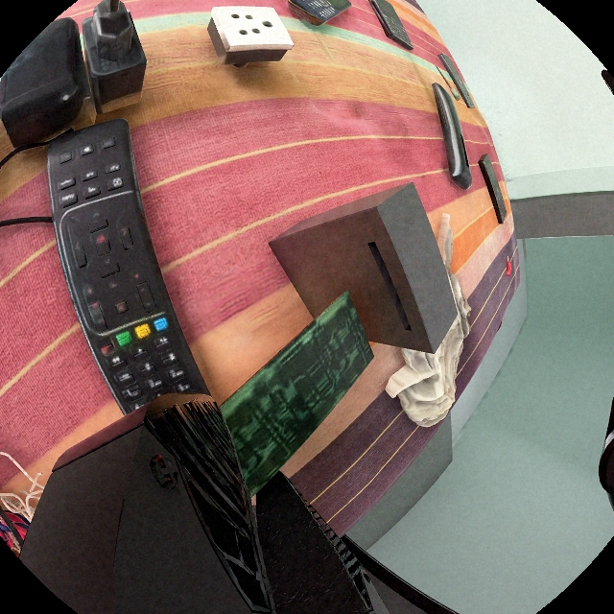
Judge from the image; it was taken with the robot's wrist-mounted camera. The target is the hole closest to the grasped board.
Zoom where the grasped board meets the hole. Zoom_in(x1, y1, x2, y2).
zoom_in(180, 130, 520, 470)
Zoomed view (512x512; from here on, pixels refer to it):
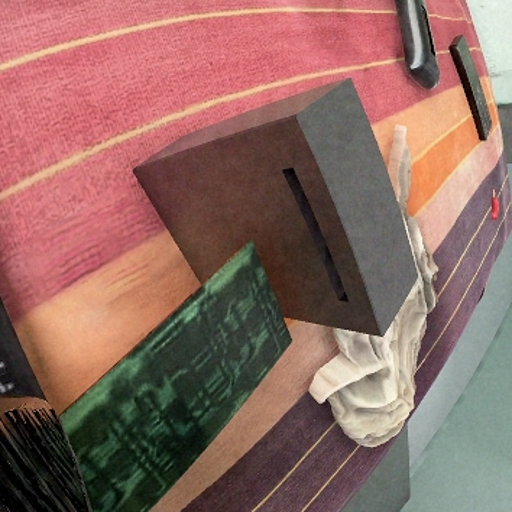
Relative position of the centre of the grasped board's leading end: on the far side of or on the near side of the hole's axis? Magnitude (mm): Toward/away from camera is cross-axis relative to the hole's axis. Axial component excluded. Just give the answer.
28.4 mm to the far side
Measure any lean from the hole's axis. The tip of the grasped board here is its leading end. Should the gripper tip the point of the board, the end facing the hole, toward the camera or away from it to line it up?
Toward the camera
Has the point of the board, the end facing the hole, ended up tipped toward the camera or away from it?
Away from it
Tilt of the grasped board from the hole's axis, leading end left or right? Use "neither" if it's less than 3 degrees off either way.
neither
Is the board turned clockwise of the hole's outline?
Yes.
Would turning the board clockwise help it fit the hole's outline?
No.
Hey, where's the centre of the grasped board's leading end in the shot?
(273, 293)
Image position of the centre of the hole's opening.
(319, 240)
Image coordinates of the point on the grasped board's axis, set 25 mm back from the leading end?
(227, 345)
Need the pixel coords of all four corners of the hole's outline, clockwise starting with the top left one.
(281, 169), (293, 167), (349, 302), (338, 300)
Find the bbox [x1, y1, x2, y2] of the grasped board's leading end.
[249, 239, 293, 341]
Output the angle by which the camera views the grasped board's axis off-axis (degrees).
52
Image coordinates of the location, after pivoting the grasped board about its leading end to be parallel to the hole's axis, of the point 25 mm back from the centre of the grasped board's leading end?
(222, 348)
